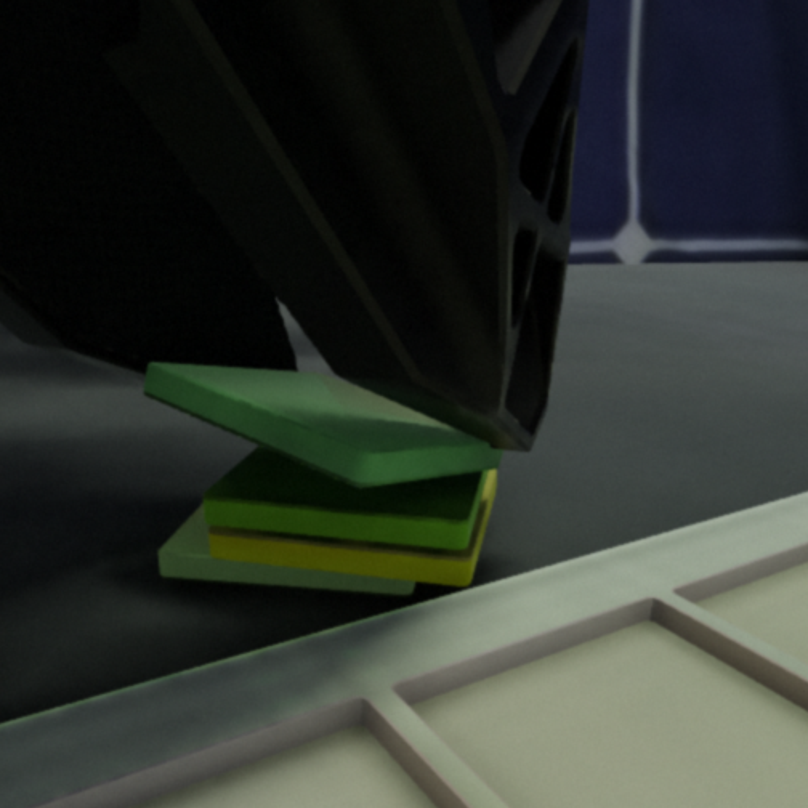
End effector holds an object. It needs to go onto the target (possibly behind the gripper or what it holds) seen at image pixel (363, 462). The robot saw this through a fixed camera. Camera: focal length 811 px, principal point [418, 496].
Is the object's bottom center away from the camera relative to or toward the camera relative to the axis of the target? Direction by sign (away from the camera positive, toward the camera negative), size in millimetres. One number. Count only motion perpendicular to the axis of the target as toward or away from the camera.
-6.0
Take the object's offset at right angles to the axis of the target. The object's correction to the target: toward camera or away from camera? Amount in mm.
Away from camera, 6.0 mm.
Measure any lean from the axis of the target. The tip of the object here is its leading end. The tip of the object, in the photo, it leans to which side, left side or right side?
left
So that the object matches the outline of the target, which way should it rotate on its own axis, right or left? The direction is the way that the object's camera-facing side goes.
Right
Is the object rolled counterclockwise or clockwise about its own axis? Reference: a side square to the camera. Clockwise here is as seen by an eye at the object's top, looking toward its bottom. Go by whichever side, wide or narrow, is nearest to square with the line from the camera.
Clockwise
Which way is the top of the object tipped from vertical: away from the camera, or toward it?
away
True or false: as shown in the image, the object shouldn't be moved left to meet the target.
True
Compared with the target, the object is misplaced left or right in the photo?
Left
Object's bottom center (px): [331, 434]
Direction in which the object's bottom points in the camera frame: [-0.25, 0.93, 0.25]
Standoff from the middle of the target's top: 5.2 mm
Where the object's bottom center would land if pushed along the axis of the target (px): [331, 481]
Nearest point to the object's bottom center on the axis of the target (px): [363, 417]
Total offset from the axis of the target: 6.9 mm
